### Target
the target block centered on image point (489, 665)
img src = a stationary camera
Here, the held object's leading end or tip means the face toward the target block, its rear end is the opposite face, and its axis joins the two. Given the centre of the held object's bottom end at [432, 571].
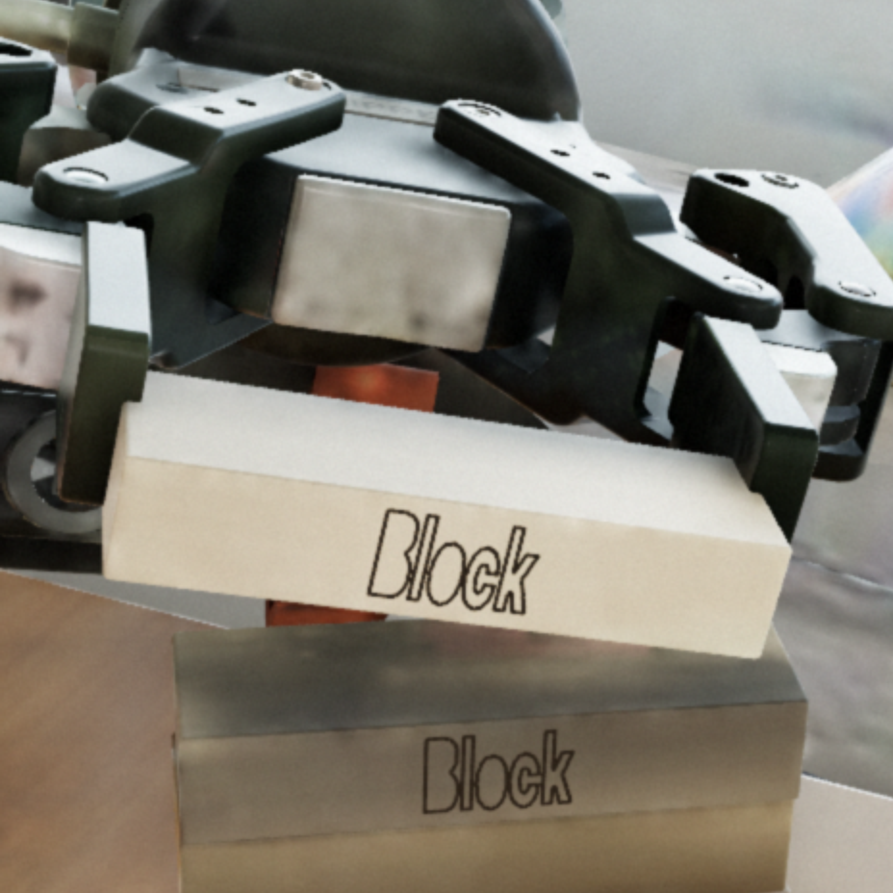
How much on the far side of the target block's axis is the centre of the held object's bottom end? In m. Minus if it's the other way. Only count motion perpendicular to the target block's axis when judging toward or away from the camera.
-0.0082
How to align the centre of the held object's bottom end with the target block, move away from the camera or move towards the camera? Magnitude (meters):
away, 0.0082 m
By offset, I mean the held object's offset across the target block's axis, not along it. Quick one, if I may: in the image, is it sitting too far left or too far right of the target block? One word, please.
left
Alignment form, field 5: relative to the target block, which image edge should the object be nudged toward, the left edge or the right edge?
Right edge
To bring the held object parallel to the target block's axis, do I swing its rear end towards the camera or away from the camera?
towards
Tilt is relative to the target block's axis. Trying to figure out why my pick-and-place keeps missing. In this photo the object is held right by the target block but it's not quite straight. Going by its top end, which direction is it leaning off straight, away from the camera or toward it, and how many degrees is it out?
Away from the camera, 4°
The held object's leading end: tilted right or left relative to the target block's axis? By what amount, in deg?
left, 11 degrees
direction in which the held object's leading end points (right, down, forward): [-0.26, 0.89, 0.37]
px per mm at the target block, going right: 8.2
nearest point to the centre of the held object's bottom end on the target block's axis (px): [494, 538]
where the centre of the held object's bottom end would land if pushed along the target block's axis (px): [428, 700]
